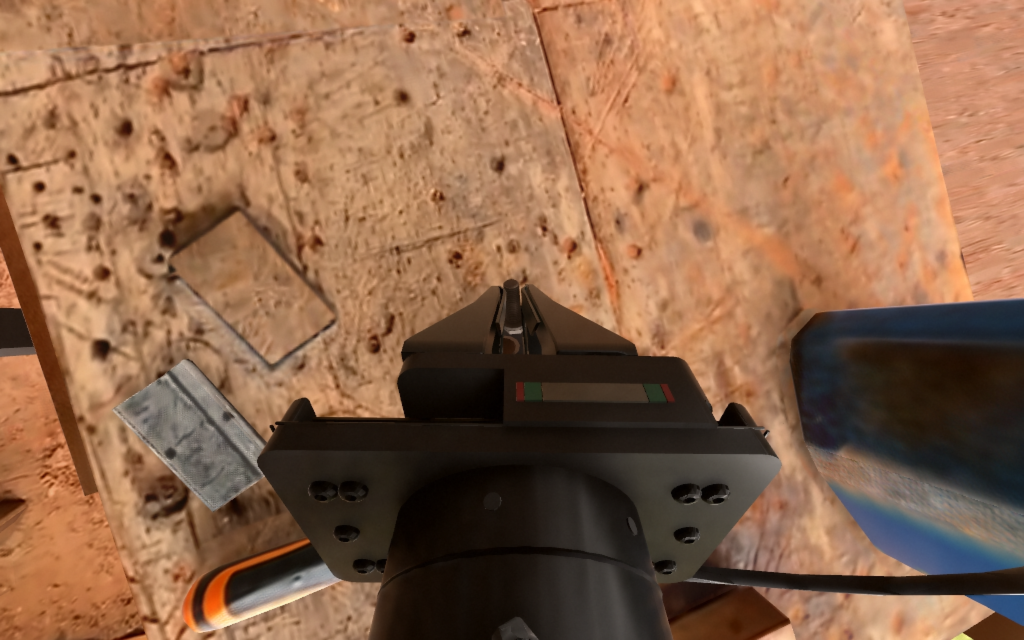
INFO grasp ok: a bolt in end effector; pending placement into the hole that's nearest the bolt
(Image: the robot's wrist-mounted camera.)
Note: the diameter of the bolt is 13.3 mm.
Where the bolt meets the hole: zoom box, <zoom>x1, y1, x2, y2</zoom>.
<zoom>460, 250, 590, 380</zoom>
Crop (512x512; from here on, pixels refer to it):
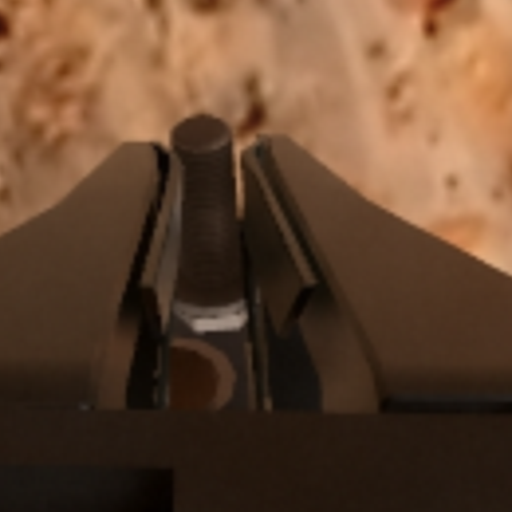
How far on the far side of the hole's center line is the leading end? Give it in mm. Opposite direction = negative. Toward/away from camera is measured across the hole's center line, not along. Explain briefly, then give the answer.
Leading end at (215, 308), hole at (153, 386)
Gap along the axis ≈ 8.0 mm
Pushed straight in, it lands at (223, 361)
Its miss has a component of 13.0 px away from the camera
Scale that way ≈ 4.88 px/mm
Offset = 13.0 / 4.88 = 2.7 mm
=> 2.7
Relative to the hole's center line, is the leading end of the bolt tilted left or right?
left
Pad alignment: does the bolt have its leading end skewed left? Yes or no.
no
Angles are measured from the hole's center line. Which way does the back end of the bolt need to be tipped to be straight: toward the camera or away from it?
The back end needs to be tipped away from the camera.
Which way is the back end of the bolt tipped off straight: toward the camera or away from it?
The back end is tipped toward the camera.
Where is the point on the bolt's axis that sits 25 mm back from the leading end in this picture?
(202, 139)
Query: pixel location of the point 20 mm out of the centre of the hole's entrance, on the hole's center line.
(127, 248)
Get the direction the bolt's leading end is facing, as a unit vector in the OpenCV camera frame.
[0.06, 0.75, 0.66]
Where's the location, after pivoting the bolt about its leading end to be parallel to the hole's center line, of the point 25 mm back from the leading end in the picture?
(187, 125)
